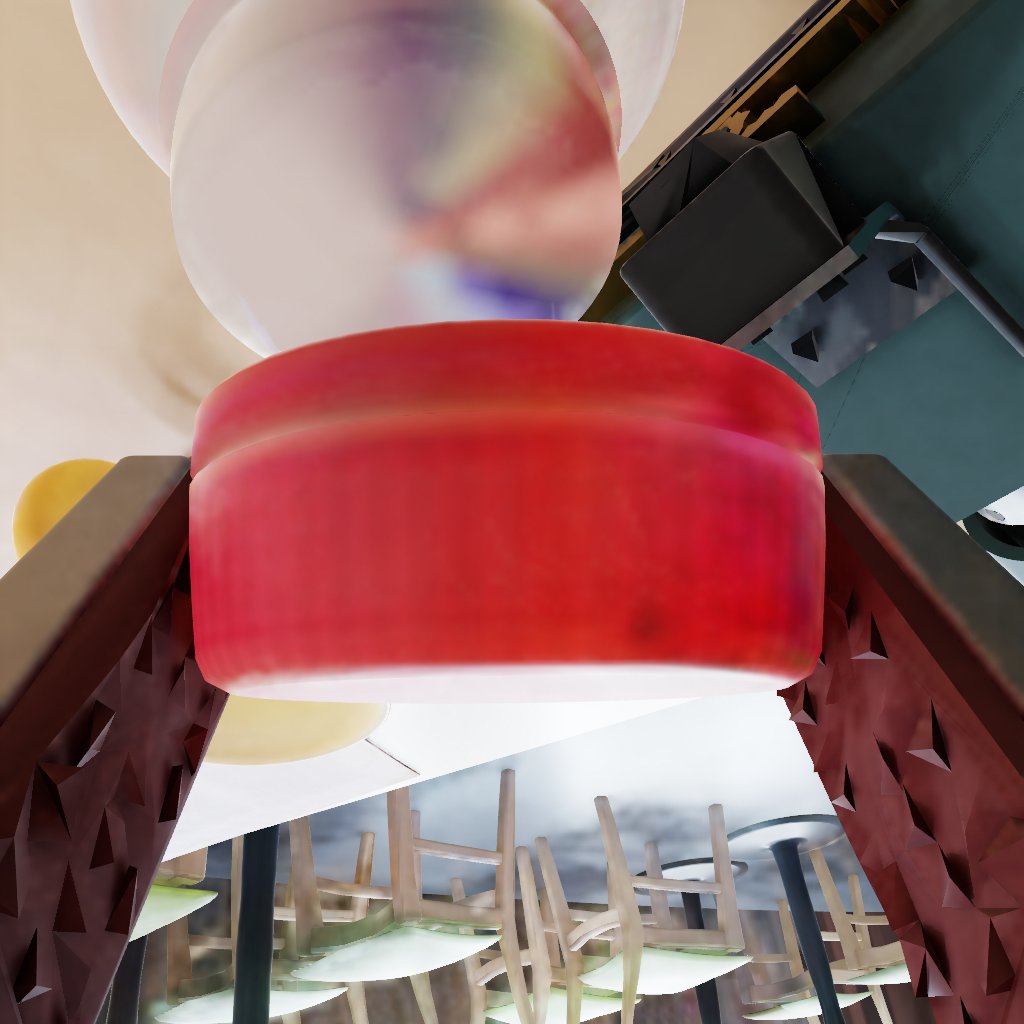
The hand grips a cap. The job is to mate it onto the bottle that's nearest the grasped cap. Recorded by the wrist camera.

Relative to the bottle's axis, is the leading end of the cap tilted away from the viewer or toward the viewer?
Toward

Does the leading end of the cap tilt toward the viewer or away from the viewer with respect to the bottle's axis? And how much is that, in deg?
Toward, 22°

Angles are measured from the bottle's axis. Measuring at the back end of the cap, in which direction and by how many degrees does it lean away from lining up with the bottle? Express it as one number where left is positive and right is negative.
+6°

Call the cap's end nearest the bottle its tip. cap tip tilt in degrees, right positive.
6

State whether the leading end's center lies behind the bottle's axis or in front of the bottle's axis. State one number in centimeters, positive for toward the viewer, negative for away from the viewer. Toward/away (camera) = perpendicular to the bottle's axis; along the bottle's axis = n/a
-0.03
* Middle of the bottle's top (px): (404, 244)
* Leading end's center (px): (506, 439)
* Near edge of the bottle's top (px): (373, 25)
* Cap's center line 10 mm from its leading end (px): (508, 583)
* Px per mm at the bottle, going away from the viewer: 10.0
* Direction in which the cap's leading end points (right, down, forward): [-0.01, -0.97, 0.23]
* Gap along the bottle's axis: 2.10 cm
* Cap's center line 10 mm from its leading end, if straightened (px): (523, 561)
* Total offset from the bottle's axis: 0.61 cm
